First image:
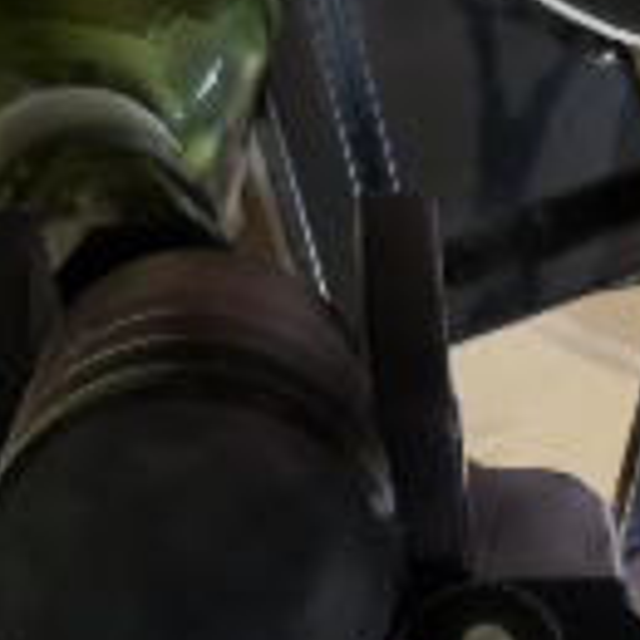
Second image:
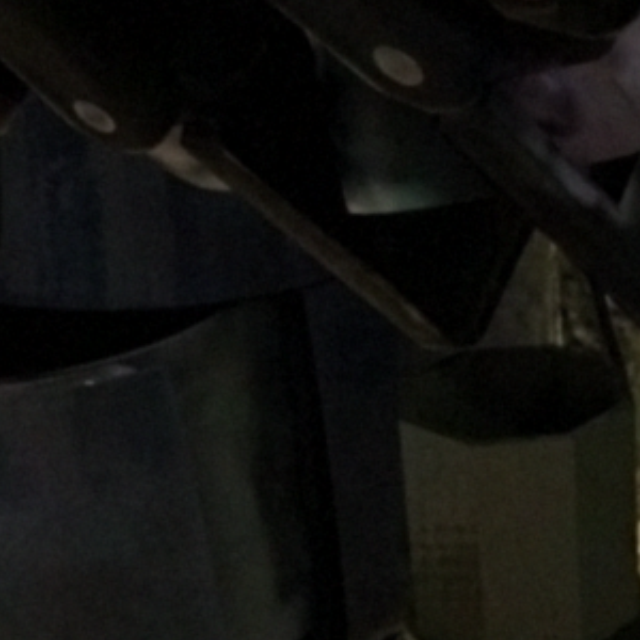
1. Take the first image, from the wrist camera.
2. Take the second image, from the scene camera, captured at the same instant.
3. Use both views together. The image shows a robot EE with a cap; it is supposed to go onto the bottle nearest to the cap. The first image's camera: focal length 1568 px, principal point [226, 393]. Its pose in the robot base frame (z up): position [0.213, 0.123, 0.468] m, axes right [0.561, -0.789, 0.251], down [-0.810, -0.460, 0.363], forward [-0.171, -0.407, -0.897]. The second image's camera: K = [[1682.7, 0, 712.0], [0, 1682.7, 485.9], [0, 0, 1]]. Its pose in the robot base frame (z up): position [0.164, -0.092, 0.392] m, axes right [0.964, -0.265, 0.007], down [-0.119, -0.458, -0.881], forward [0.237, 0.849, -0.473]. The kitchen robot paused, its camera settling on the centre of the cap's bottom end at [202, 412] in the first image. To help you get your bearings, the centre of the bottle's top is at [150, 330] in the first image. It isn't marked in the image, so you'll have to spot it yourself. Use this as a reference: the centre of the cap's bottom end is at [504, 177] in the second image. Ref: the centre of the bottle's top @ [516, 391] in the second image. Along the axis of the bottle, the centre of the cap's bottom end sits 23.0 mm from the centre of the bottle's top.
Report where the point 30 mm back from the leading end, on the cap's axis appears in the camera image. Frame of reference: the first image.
[191, 564]
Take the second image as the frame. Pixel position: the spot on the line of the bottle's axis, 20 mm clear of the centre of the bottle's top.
[506, 207]
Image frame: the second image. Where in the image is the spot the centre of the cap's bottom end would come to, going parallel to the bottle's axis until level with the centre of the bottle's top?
[516, 391]
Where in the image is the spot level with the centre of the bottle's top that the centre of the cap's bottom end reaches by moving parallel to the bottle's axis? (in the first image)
[150, 329]
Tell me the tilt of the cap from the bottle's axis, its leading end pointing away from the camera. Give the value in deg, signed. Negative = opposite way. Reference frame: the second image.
-12
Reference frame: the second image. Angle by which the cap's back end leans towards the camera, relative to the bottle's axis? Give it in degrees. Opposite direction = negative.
-12
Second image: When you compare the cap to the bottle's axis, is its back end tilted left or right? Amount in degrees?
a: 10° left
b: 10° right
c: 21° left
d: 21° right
a
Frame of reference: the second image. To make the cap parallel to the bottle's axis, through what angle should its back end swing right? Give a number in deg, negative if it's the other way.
10
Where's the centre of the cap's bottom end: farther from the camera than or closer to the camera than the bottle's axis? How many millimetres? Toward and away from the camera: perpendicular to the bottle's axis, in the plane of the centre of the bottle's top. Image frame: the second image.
0.0 mm
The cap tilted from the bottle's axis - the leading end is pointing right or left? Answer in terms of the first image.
right
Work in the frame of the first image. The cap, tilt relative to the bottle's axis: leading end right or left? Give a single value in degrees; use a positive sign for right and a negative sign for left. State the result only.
15
